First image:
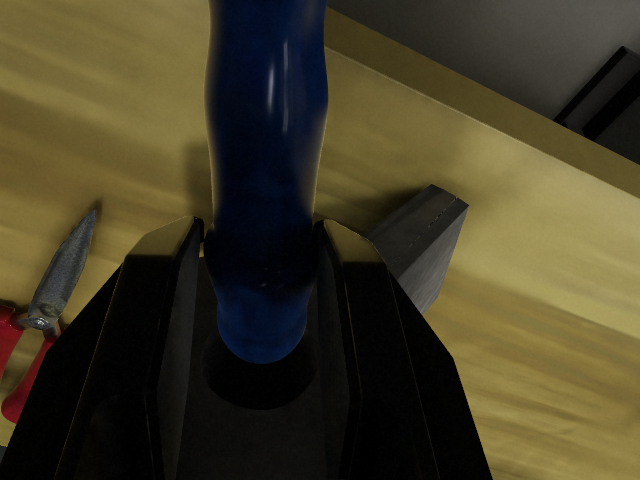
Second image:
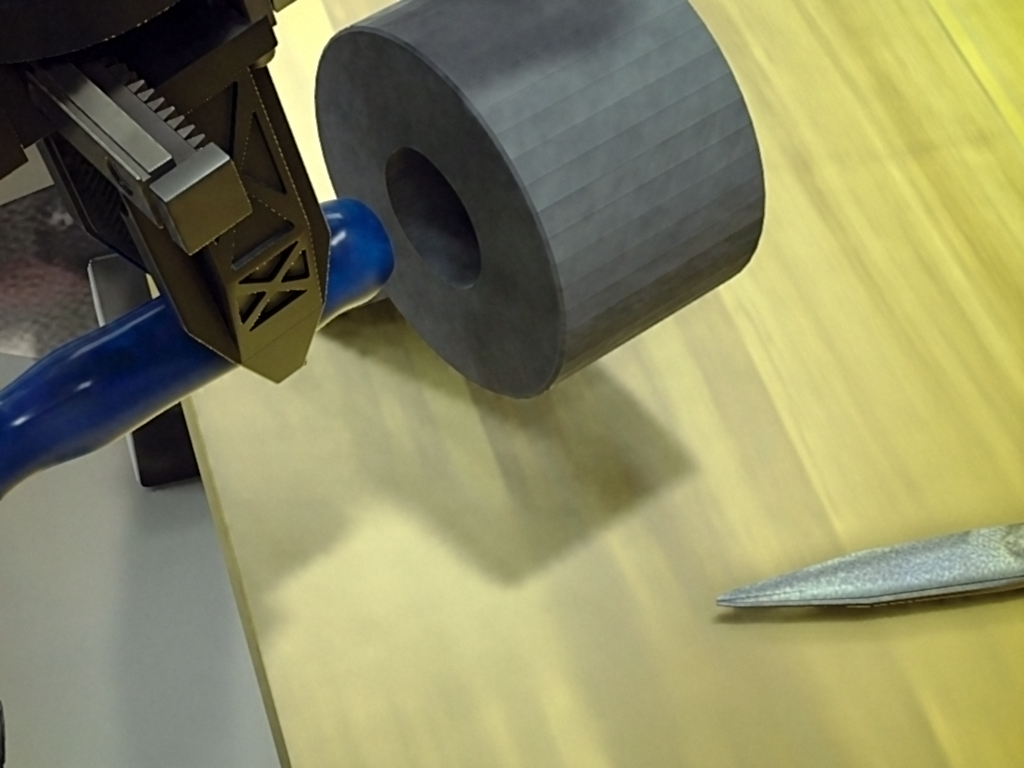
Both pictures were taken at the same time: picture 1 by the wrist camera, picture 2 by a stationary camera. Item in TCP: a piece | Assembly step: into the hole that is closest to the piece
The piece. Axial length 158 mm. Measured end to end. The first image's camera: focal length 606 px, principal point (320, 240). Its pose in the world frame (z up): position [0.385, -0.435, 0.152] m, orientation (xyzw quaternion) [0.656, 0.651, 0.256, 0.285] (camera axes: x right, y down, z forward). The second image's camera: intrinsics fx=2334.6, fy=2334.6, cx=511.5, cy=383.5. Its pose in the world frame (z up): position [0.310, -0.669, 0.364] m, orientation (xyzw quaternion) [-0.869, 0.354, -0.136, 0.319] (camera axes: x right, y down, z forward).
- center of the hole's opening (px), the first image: (260, 356)
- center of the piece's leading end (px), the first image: (261, 337)
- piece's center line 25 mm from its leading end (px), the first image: (263, 257)
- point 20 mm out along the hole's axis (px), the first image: (261, 303)
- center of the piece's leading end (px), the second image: (372, 235)
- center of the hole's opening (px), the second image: (432, 218)
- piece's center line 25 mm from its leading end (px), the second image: (252, 301)
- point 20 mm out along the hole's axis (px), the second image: (340, 269)
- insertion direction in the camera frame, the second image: [0.78, -0.47, 0.41]
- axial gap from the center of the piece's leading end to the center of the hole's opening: 12.6 mm
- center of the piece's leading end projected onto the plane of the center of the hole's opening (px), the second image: (430, 203)
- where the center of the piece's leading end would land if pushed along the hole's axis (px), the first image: (261, 369)
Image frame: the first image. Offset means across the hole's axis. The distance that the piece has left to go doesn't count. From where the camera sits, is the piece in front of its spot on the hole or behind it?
in front
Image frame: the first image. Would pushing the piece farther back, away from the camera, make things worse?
No
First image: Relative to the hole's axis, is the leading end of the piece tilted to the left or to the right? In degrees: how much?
0°
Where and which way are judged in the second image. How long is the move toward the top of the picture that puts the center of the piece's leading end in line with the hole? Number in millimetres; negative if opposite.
-2.5
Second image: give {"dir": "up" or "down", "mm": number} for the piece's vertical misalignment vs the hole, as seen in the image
{"dir": "up", "mm": 2.5}
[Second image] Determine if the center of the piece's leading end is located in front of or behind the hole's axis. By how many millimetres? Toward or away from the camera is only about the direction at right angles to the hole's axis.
2.2 mm in front
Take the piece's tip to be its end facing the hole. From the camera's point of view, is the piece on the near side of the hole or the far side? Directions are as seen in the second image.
The near side.
